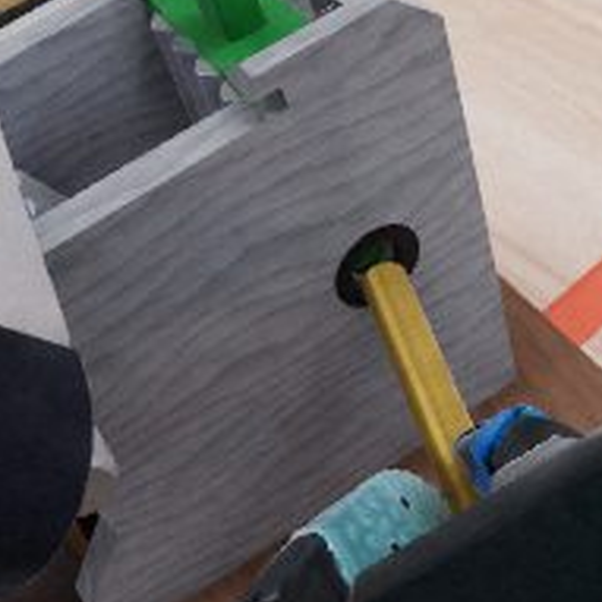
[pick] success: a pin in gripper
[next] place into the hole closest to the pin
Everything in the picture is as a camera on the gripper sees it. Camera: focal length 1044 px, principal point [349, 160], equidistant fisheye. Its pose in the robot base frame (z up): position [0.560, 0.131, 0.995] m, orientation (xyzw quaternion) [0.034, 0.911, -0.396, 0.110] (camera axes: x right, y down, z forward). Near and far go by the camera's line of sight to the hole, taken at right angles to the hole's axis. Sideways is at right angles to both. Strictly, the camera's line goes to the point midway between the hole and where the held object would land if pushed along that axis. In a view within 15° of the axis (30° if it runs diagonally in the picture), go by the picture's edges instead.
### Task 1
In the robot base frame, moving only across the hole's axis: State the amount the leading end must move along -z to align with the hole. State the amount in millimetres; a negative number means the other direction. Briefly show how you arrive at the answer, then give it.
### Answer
Move right ≈ 0.7 mm, along [-0.81, -0.52, 0.28]
Move to the far side ≈ 3.8 mm, along [-0.23, -0.16, -0.96]
z: 0.7 × 0.28 + 3.8 × -0.96 = -3.5 mm
Final answer: 3.5
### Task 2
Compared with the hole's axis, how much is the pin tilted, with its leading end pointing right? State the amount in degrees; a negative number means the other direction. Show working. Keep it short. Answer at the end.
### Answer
Leading end at [382, 277]
30 mm back along its center line: [438, 411]
If it were straight, that would be at [483, 387]
The difference has a component of 49.7 px left
At about 6.47 px/mm, that's 49.7 / 6.47 = 7.7 mm
Its tail end leans asin(7.7 / 30) = 15° that way, so its leading end points right
Final answer: 15
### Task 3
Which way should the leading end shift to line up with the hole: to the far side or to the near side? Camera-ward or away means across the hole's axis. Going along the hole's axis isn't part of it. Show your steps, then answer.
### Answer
Leading end at [382, 277], hole at [377, 266]
Gap along the axis ≈ 5.6 mm
Pushed straight in, it lands at [365, 258]
Its miss has a component of 13.6 px to the near side
Scale that way ≈ 3.6 px/mm
Offset = 13.6 / 3.6 = 3.8 mm
Final answer: far side
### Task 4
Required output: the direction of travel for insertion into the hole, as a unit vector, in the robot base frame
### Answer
[0.54, -0.84, 0.01]
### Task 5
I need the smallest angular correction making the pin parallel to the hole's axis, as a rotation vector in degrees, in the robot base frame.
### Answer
[0, 0, 15]
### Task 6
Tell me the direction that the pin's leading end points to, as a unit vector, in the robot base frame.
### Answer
[0.30, -0.95, 0.01]
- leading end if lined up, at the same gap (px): [394, 284]
